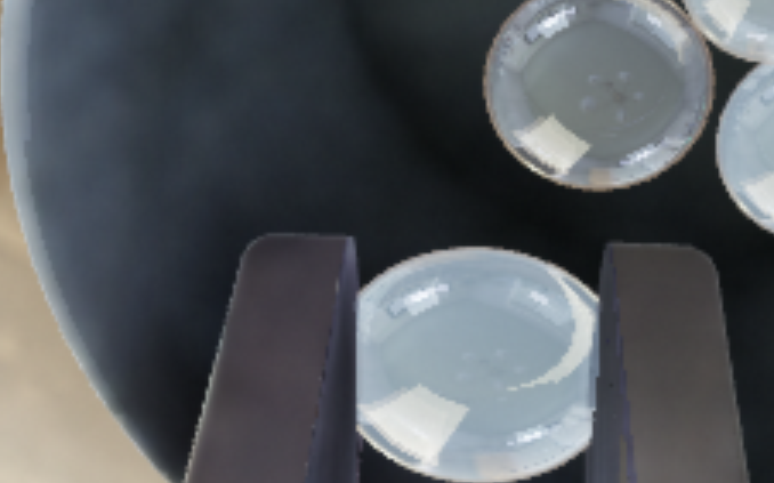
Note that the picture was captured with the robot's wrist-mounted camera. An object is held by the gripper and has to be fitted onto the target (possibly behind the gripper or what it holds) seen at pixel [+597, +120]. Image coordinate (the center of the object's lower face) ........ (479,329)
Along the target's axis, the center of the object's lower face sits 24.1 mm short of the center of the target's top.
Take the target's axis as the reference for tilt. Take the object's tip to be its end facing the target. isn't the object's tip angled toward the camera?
yes
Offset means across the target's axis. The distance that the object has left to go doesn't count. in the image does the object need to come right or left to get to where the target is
right
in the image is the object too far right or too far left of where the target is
too far left
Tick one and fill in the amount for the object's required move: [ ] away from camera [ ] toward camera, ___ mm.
Toward camera, 3 mm
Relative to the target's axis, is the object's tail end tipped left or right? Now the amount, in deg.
Right, 3 degrees
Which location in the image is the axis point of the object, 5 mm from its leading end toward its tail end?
(477,386)
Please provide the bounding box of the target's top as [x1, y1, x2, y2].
[527, 57, 669, 179]
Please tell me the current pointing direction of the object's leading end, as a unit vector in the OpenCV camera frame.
[0.05, -0.66, 0.75]
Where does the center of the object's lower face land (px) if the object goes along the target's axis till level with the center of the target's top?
(504,147)
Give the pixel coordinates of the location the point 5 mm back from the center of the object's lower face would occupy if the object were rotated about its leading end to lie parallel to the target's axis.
(473,378)
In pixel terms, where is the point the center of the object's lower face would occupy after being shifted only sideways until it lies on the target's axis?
(593,301)
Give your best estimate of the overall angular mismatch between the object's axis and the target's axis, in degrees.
9 degrees
